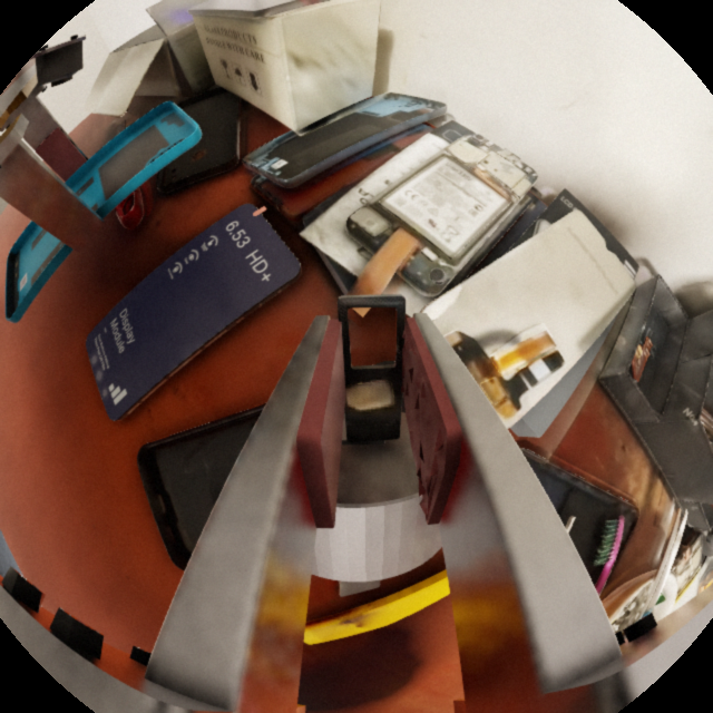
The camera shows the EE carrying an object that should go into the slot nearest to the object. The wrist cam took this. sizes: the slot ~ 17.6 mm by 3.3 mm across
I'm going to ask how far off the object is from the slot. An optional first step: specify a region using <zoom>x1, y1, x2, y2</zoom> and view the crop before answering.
<zoom>250, 240, 510, 500</zoom>
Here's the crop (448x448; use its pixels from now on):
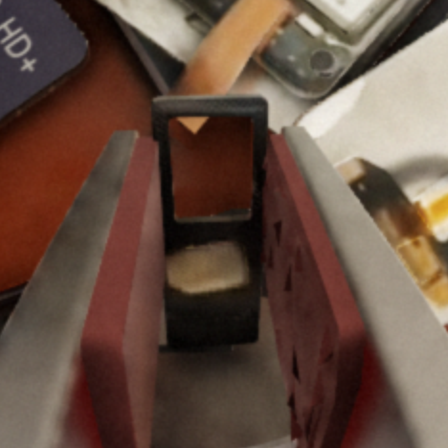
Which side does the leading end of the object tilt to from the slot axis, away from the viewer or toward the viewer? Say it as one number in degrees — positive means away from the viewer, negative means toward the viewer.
19
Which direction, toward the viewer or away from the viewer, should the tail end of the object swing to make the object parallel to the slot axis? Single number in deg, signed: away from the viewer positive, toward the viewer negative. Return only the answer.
19
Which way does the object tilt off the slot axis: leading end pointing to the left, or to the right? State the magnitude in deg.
Right, 1 degree
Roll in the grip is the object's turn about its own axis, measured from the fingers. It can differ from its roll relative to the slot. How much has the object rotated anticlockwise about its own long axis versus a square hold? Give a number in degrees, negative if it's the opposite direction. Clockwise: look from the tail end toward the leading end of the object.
1
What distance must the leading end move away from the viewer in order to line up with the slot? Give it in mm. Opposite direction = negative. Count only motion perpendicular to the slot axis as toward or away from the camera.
1
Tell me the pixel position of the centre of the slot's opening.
(183, 348)
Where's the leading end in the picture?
(212, 344)
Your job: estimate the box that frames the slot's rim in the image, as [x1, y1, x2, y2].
[133, 343, 233, 353]
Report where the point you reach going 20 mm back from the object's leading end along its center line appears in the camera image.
(210, 251)
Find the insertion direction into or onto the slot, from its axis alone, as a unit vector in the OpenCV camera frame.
[0.02, 0.99, 0.17]
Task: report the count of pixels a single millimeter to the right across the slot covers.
5.6
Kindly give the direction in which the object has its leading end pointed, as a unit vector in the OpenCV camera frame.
[0.05, 0.88, 0.47]
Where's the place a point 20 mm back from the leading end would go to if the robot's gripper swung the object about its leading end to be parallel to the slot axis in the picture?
(212, 234)
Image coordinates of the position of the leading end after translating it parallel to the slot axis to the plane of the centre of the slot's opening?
(212, 350)
